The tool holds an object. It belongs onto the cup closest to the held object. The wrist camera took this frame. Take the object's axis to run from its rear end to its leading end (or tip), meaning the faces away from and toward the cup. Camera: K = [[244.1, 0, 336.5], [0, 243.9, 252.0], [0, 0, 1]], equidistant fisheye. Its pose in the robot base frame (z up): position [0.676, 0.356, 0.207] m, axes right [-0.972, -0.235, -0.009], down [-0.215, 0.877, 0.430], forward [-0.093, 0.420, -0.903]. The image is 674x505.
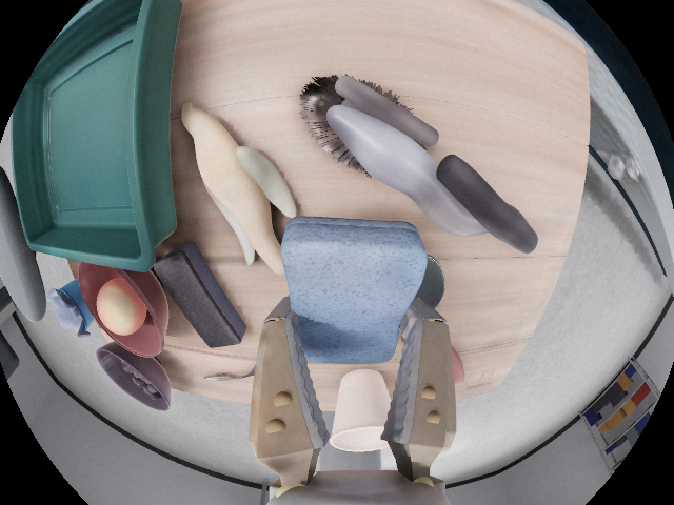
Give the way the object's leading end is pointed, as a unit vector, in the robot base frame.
[0.06, -0.25, -0.97]
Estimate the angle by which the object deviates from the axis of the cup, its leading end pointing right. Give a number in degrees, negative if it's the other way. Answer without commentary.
3.9
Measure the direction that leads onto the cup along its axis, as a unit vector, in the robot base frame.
[0.00, 0.00, -1.00]
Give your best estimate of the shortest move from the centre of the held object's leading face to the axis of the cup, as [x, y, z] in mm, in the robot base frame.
[-37.1, 1.3, 0.0]
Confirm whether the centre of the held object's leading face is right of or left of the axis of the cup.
left
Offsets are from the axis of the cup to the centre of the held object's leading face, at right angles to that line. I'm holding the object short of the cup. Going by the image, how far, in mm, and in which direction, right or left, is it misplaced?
31.9 mm, left
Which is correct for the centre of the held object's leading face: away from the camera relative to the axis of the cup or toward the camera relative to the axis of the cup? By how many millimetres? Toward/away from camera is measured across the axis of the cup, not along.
19.0 mm toward
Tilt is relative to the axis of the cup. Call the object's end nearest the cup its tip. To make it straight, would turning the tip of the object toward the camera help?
No
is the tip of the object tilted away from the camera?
no
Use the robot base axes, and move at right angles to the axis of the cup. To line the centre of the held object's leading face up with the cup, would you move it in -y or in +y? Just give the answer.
+y
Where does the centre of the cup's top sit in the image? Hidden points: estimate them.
(401, 293)
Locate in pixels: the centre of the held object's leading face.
(350, 296)
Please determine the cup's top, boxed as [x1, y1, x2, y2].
[352, 249, 446, 329]
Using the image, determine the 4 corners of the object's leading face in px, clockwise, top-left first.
(281, 215), (423, 216), (388, 341), (306, 341)
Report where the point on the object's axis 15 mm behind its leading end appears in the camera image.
(350, 317)
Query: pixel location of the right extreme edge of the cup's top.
(446, 281)
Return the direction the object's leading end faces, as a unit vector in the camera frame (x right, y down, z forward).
[0.01, -0.65, 0.76]
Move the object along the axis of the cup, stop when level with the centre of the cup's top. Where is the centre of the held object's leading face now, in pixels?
(349, 282)
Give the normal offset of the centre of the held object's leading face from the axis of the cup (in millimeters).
37.1
